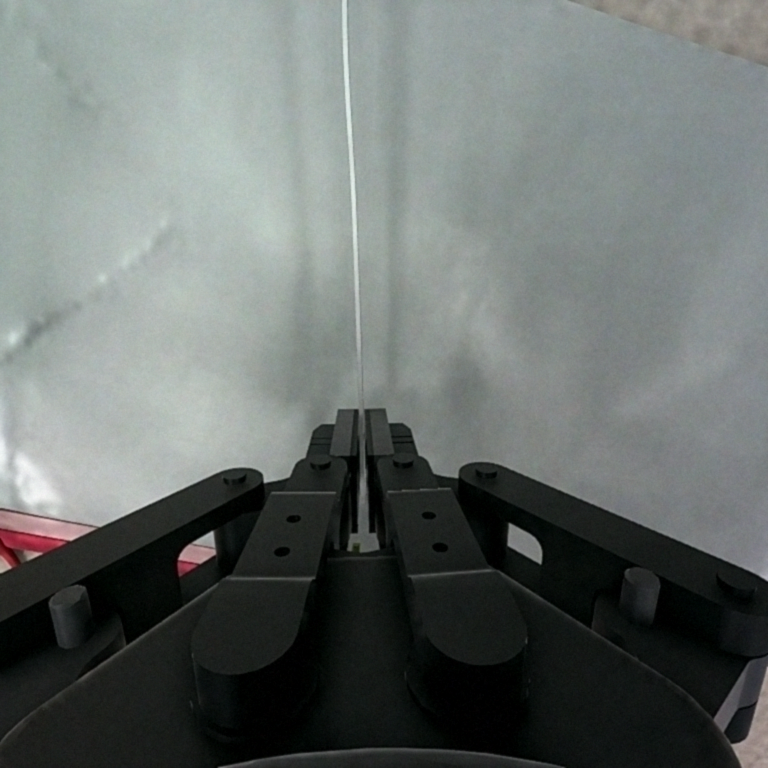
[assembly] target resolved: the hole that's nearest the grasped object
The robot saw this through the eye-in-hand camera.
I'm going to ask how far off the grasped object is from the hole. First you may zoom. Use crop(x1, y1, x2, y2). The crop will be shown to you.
crop(240, 290, 550, 600)
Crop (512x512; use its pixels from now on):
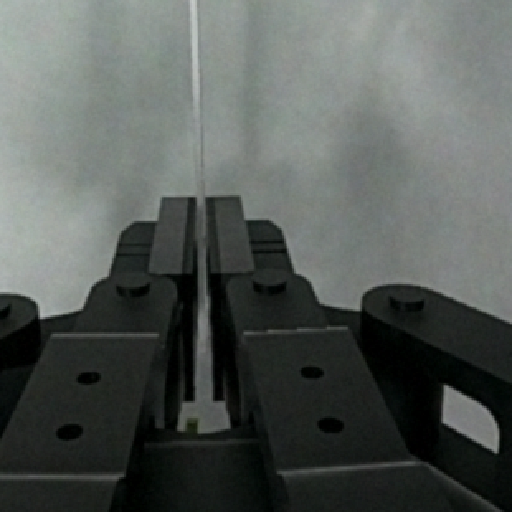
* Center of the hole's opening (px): (189,444)
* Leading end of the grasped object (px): (203,348)
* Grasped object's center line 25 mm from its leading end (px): (199,236)
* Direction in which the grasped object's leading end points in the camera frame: [0.01, 0.94, 0.33]
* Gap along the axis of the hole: 18.9 mm
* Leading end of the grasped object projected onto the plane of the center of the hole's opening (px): (203,426)
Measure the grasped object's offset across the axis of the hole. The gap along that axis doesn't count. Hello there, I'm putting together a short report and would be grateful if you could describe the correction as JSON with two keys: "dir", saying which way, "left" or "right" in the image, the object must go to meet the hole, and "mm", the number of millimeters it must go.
{"dir": "left", "mm": 2.9}
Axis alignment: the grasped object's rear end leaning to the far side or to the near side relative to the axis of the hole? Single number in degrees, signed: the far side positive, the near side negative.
0
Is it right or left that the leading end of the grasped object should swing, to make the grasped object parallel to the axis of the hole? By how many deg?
1° left
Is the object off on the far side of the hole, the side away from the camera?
Yes
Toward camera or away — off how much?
5.5 mm away from the camera.
